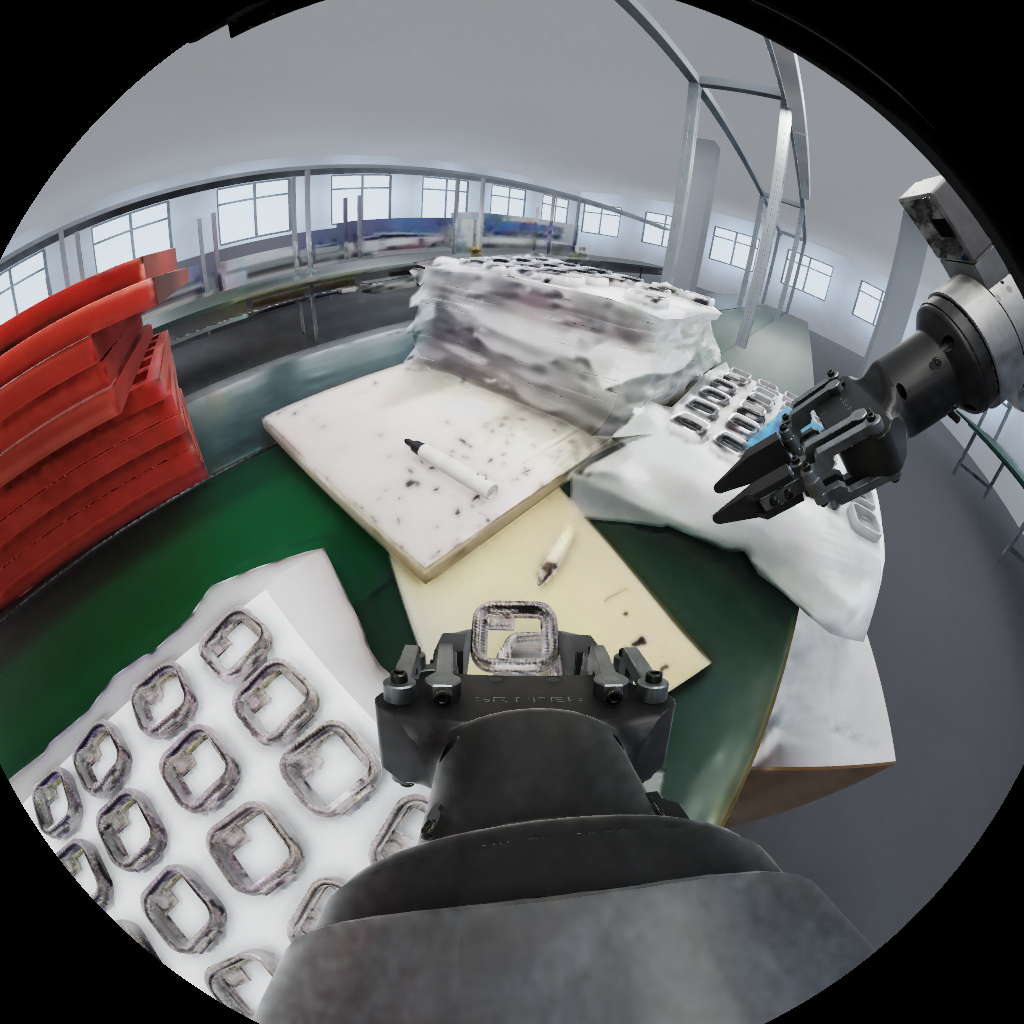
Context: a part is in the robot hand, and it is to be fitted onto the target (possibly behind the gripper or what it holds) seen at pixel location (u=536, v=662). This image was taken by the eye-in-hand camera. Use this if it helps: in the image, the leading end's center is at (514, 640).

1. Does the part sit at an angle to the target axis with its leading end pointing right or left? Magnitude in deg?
Right, 1 deg

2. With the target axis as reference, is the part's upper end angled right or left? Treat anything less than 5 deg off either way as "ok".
ok

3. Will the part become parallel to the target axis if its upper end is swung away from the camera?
Yes

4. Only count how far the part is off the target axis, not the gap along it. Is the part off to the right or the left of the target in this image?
The left

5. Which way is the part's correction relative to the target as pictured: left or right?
Right
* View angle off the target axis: 28 deg
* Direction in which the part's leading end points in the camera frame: [-0.04, 0.71, 0.70]
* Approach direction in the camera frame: [-0.07, 0.75, 0.65]
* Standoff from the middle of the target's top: 26.6 mm
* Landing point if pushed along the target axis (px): (511, 660)
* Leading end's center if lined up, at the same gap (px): (541, 642)
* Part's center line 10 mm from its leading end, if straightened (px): (515, 631)
